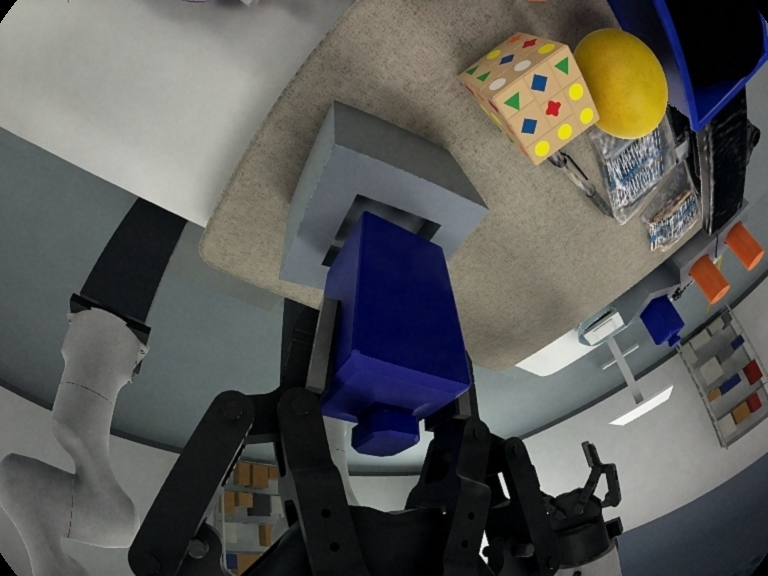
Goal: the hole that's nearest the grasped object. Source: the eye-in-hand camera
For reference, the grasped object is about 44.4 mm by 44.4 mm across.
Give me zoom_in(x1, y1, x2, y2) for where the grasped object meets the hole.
zoom_in(210, 100, 620, 510)
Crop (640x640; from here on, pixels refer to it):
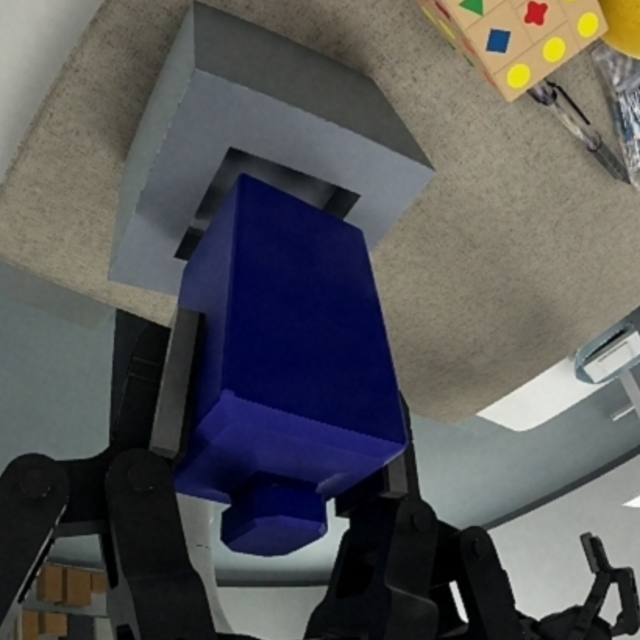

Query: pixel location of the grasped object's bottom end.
(270, 250)

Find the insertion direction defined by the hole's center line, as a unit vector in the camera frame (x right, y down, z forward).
[-0.14, -0.74, 0.65]

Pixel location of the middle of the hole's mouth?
(265, 225)

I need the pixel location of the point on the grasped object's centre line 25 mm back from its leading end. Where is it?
(270, 303)

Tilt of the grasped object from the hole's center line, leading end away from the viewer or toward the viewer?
Away

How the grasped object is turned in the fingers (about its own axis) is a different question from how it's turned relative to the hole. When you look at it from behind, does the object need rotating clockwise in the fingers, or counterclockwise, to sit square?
counterclockwise

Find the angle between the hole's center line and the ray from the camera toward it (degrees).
41.5

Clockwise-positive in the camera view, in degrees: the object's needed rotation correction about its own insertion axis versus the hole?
-2.1°

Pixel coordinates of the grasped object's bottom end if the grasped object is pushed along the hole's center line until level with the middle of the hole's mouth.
(265, 226)

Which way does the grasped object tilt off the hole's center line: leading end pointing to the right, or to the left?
Right

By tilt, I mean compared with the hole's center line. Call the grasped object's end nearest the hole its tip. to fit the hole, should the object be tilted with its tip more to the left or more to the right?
left

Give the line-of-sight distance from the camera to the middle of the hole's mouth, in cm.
17.3 cm

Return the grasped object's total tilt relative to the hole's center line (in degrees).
9.1
